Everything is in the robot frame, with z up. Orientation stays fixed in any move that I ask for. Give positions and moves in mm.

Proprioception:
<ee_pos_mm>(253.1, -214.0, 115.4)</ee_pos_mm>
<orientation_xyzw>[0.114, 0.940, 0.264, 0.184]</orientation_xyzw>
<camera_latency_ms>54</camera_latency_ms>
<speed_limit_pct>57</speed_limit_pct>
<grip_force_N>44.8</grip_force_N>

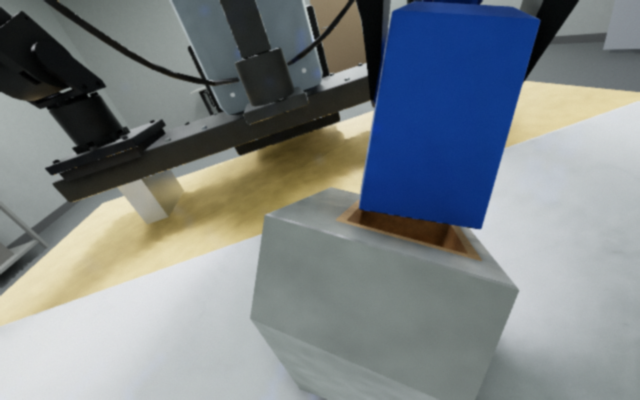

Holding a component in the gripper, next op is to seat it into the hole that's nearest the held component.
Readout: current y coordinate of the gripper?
-214.0
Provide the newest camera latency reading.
54 ms
